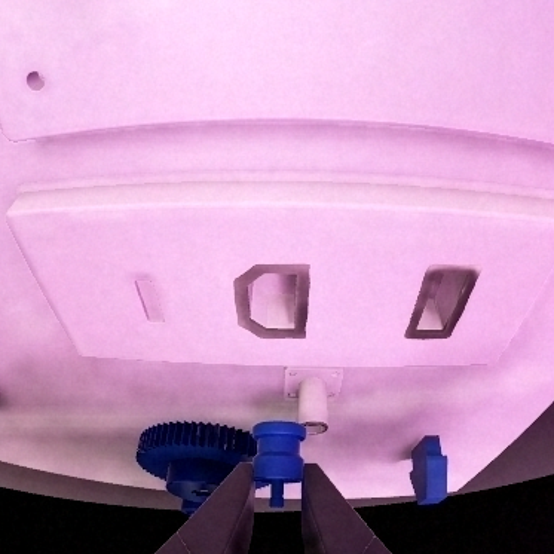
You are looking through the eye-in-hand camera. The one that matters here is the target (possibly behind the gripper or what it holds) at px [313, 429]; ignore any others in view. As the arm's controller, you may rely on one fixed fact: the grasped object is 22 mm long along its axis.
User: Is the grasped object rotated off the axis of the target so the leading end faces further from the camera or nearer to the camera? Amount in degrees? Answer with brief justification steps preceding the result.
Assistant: If it were straight, the grasped object would be seen about 65° from end-on
It's seen about 76° from end-on
Its tail end leans 76 - 65 = 11° further from the camera, so its leading end points nearer to the camera
=> nearer, 11 deg
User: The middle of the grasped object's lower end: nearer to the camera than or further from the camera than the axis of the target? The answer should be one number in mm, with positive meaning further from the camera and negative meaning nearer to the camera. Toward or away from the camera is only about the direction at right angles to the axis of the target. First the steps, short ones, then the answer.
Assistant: Leading end at (279, 426), target at (313, 429)
Gap along the axis ≈ 2.1 mm
Pushed straight on, it lands at (279, 419)
Its miss has a component of 9.0 px nearer to the camera
Scale that way ≈ 1.49 px/mm
Offset = 9.0 / 1.49 = 6.0 mm
=> -6.0
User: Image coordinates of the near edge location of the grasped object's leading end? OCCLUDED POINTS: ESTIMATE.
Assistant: (278, 419)
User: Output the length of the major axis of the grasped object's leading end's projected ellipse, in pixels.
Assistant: 54 px
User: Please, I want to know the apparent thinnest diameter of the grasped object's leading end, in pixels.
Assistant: 13 px
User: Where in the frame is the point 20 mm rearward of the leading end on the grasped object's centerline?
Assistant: (276, 499)
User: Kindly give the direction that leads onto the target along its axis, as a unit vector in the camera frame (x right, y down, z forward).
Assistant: [0.05, -0.73, 0.68]
